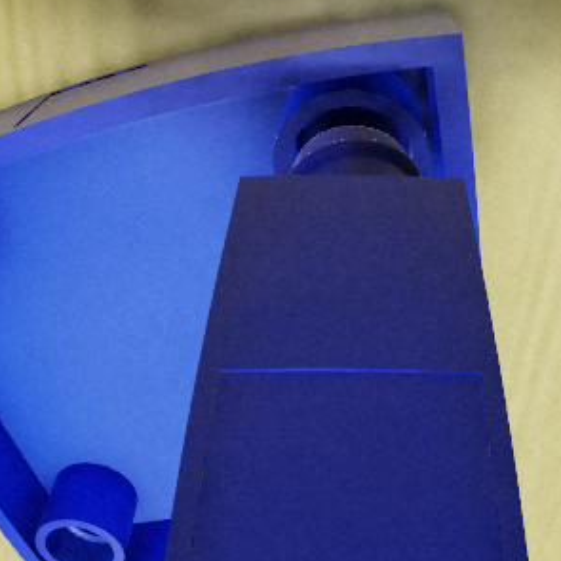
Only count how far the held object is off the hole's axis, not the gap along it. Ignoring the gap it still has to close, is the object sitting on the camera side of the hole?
Yes
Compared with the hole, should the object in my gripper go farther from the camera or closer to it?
It should go farther from the camera.
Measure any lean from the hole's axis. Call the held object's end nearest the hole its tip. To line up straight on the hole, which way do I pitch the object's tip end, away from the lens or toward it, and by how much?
Away from the lens, 8°
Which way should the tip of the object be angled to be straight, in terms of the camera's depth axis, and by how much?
Away from the camera, 8°
